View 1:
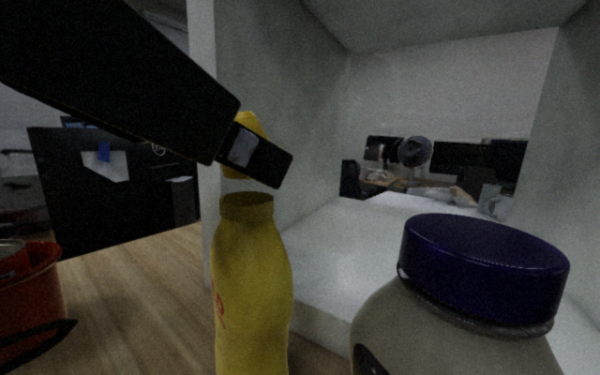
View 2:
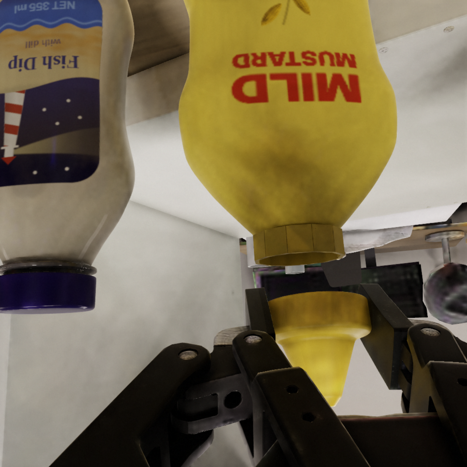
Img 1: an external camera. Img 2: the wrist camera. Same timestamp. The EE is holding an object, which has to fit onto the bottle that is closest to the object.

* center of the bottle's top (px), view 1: [247, 197]
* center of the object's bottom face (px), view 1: [254, 169]
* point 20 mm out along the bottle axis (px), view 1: [246, 165]
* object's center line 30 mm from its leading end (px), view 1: [246, 120]
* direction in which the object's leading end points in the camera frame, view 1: [0.10, 0.94, 0.34]
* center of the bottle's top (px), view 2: [298, 259]
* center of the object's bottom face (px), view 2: [313, 304]
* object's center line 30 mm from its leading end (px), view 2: [322, 390]
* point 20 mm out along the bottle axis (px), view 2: [303, 315]
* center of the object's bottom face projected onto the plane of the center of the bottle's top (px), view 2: [309, 261]
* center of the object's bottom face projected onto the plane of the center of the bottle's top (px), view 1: [255, 194]
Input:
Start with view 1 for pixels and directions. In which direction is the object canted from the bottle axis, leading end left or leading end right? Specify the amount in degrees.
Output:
right, 9°
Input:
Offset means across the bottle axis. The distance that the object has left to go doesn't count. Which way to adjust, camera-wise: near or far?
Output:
Near.
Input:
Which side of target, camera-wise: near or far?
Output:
Far.
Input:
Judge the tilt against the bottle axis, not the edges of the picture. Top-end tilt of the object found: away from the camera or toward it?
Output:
The top end is tilted 5° toward the camera.
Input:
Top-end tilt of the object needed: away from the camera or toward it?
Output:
The top end needs tilting 5° away from the camera.
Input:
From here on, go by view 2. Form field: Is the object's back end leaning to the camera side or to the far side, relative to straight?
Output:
The back end leans 10° to the camera side.
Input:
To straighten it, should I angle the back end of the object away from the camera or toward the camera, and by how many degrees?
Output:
Away from the camera, 10 degrees
